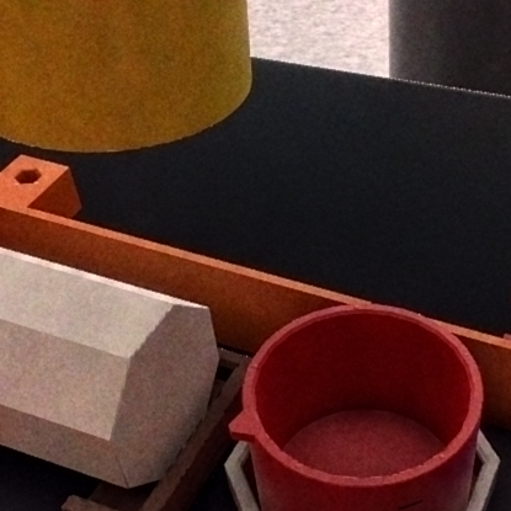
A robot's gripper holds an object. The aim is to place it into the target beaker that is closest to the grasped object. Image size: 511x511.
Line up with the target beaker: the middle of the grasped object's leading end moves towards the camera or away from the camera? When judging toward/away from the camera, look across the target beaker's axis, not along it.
Towards
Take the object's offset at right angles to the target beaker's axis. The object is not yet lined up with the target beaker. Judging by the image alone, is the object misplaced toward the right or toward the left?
Toward the left
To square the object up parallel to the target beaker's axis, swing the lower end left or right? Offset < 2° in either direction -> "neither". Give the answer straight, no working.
Right
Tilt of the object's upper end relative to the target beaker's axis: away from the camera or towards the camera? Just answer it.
Away
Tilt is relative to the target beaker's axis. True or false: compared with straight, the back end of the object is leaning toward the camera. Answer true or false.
false
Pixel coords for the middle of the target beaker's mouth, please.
(363, 386)
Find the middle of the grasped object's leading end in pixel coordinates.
(110, 80)
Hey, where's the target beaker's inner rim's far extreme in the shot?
(346, 310)
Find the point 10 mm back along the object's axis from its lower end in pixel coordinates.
(99, 22)
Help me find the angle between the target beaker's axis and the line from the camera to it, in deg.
41°
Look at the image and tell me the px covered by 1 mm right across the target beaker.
4.3
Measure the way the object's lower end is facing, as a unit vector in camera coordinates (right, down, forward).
[-0.06, 0.70, 0.72]
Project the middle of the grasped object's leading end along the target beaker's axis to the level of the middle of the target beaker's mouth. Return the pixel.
(182, 366)
